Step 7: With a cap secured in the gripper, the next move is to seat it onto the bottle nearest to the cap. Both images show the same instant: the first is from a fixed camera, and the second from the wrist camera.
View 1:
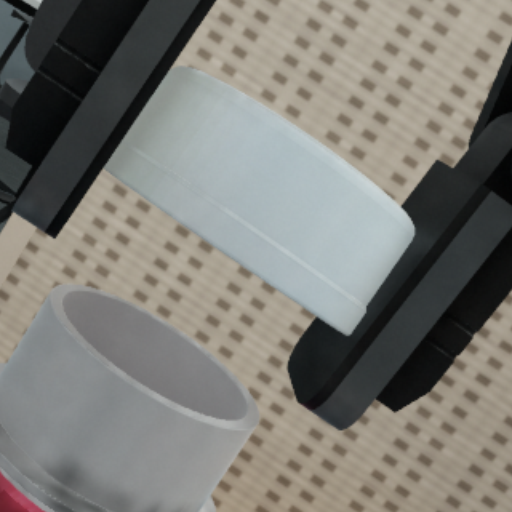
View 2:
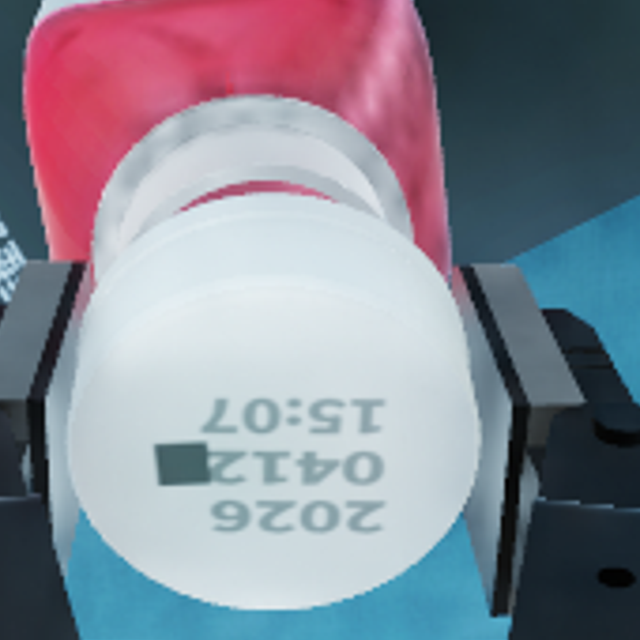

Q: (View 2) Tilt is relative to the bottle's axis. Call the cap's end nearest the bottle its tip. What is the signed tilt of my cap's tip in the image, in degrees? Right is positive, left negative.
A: 4°
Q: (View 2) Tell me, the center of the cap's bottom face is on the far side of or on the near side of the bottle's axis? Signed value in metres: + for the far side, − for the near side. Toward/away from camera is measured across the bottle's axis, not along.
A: -0.0004
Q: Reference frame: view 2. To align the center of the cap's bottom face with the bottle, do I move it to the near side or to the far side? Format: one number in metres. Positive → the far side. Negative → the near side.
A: +0.0004
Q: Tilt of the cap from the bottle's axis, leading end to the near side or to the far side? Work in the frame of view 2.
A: near side
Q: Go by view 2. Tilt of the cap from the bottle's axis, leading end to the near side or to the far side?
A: near side
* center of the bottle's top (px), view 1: (157, 351)
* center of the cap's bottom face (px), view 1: (223, 250)
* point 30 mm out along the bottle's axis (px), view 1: (275, 169)
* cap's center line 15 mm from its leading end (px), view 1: (287, 159)
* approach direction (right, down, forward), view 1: [-0.53, 0.83, 0.17]
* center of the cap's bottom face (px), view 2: (271, 365)
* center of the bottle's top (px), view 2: (262, 305)
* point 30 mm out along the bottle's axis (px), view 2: (281, 426)
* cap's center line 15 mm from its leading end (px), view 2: (273, 452)
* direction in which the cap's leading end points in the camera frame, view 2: [-0.01, -0.48, 0.88]
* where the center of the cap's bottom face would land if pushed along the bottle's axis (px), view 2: (262, 302)
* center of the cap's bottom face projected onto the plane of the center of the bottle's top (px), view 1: (157, 352)
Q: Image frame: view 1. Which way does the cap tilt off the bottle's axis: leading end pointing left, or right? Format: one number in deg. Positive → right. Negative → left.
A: -2
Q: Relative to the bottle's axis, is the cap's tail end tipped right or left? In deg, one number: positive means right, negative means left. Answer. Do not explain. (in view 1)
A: +2
